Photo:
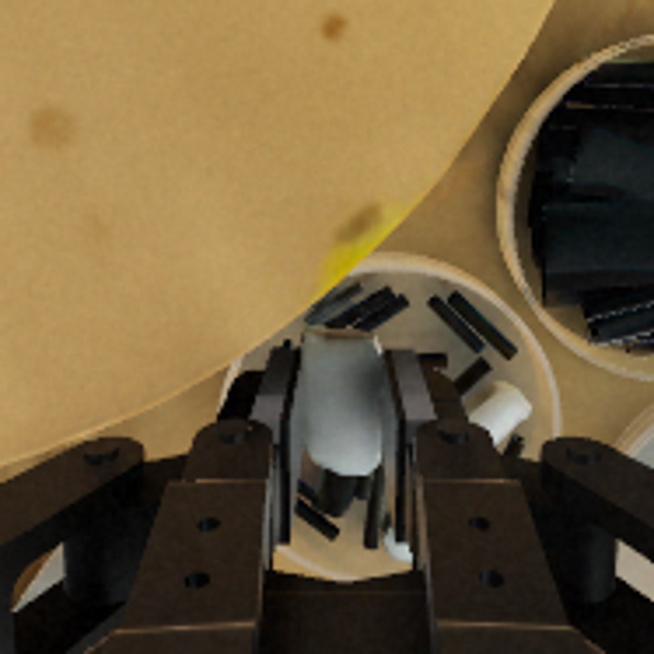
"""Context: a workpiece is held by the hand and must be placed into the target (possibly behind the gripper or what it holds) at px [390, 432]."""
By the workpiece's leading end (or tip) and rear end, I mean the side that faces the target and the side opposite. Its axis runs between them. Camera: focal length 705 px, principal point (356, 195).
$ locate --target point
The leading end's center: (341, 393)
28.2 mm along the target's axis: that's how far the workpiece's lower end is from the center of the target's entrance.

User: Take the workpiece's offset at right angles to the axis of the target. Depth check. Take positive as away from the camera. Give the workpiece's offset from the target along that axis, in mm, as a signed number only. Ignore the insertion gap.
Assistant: -24.8

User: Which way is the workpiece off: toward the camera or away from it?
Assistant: Toward the camera, 24.8 mm.

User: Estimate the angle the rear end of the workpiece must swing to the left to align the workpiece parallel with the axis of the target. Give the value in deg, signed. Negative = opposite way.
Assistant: 0

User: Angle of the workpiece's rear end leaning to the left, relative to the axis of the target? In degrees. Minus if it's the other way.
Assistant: 0

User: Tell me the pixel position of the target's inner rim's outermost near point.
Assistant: (378, 271)

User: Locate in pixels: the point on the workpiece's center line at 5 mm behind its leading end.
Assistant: (341, 403)

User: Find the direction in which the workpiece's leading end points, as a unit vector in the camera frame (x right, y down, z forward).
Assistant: [-0.02, -0.15, 0.99]

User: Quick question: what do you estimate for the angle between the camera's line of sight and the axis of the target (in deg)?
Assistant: 28

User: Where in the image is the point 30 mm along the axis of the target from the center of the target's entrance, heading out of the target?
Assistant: (399, 497)

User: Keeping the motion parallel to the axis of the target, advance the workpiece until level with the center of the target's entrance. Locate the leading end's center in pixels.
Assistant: (341, 346)

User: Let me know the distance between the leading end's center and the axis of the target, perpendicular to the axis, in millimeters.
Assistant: 27.0
